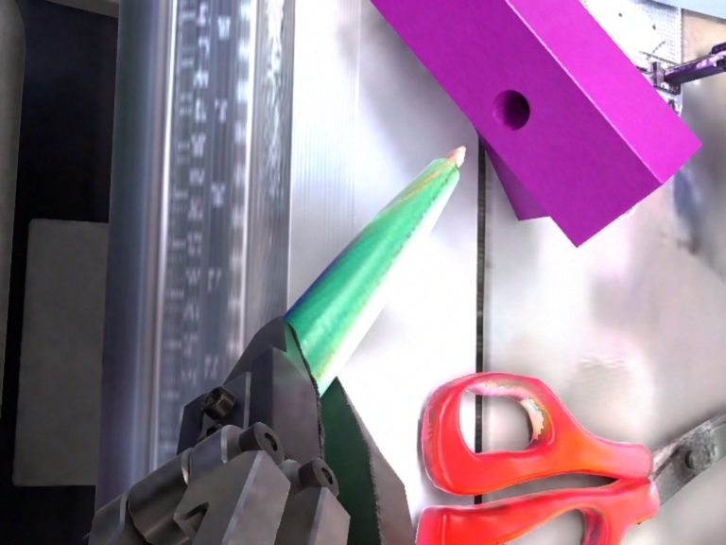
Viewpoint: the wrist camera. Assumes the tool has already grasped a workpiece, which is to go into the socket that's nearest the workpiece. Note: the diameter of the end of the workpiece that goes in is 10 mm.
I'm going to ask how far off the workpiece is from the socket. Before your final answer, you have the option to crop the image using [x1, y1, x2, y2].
[360, 40, 580, 260]
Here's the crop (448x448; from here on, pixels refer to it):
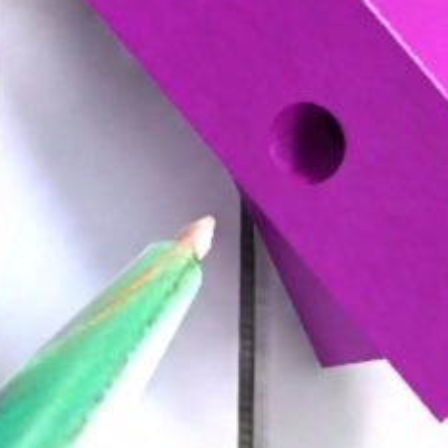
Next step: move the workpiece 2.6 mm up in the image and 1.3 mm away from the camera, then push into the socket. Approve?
No. Swing the workpiece's back end 18.0° up in the image and 17.1° towards the camera, pivoting on its leading end. Then make that move, and slide it straight in.
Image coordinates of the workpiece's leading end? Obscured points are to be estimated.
[210, 219]
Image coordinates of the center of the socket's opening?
[306, 143]
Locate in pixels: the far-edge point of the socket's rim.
[274, 161]
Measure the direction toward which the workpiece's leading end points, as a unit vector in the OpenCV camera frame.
[0.55, -0.70, 0.46]
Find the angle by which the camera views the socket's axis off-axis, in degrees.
28.5
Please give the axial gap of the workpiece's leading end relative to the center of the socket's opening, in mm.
32.9
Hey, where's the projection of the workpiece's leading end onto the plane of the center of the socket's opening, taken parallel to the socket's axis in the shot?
[322, 155]
